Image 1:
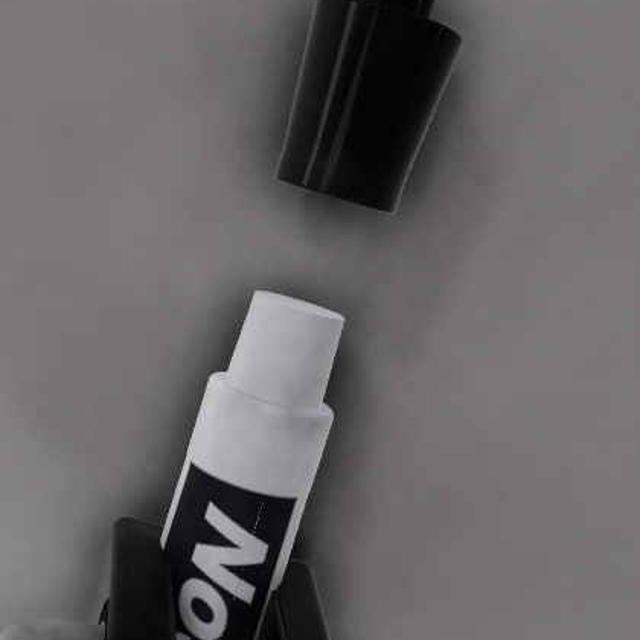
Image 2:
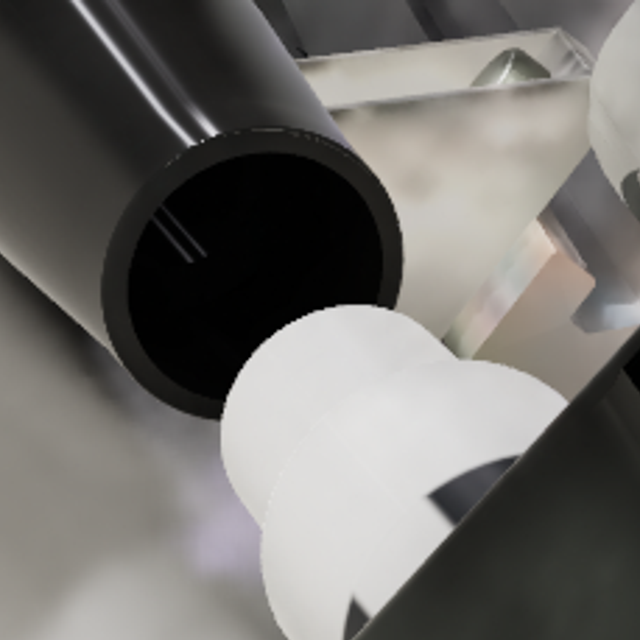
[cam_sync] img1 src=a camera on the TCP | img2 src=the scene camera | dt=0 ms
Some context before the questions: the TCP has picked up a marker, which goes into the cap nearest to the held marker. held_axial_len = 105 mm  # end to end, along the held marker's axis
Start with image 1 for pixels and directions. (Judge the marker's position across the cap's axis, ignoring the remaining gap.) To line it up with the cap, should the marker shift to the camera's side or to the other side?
the camera's side
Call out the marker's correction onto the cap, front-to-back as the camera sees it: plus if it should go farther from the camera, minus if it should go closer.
-2 mm
